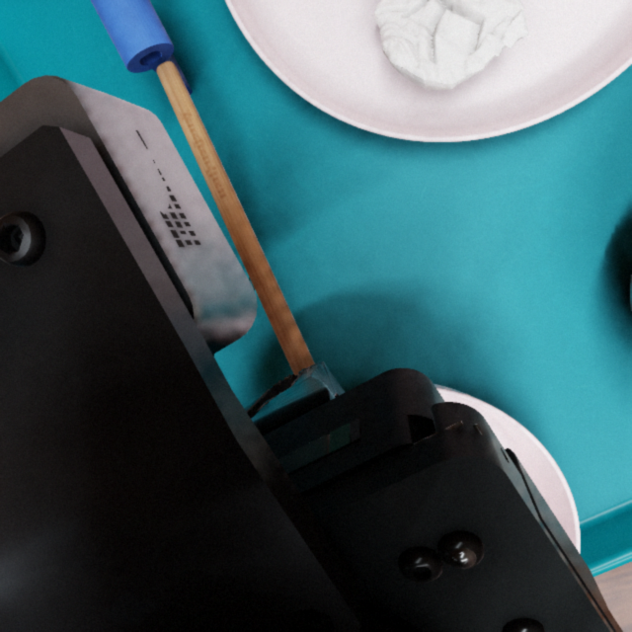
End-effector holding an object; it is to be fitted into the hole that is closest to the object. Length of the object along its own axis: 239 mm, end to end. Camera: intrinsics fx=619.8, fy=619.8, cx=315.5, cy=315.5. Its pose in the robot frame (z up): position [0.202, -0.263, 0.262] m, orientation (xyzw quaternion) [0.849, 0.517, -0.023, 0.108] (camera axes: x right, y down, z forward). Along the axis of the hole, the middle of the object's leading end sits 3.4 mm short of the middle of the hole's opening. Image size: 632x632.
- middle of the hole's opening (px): (150, 58)
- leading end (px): (165, 67)
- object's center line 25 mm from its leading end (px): (191, 124)
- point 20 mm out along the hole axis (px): (178, 110)
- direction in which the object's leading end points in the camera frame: [-0.42, -0.88, 0.24]
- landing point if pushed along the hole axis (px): (160, 58)
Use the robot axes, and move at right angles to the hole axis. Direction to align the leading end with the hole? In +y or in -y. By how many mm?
2.0 mm -y
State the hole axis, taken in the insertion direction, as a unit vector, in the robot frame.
[-1.00, 0.00, 0.00]
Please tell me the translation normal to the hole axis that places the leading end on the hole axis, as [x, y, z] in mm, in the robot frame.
[0.0, -2.0, 4.7]
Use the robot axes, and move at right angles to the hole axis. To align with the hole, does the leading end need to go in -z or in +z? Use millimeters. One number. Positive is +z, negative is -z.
4.7
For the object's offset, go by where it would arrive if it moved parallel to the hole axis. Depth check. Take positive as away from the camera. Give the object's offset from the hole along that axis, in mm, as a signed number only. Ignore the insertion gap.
+4.0
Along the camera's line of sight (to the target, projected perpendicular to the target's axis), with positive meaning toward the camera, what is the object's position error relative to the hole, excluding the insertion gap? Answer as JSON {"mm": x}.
{"mm": -4.0}
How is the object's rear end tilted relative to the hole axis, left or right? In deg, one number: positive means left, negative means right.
3
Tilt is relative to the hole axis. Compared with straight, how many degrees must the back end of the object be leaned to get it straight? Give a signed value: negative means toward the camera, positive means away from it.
+18°
